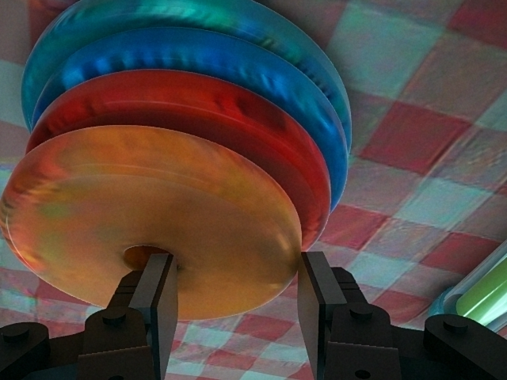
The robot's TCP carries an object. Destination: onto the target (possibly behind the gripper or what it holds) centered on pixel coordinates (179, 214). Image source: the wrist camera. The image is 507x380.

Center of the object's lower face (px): (159, 220)
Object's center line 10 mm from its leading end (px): (153, 247)
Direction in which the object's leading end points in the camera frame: [0.07, -0.78, 0.62]
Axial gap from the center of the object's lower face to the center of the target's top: 6.6 mm
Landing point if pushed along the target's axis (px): (163, 203)

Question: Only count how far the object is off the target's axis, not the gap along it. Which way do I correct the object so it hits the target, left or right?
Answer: right

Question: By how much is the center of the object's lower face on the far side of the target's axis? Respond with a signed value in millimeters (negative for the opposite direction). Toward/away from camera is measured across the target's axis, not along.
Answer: -4.5

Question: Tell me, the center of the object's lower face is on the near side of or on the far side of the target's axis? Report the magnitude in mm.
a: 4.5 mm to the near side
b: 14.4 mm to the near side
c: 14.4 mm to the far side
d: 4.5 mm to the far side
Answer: a
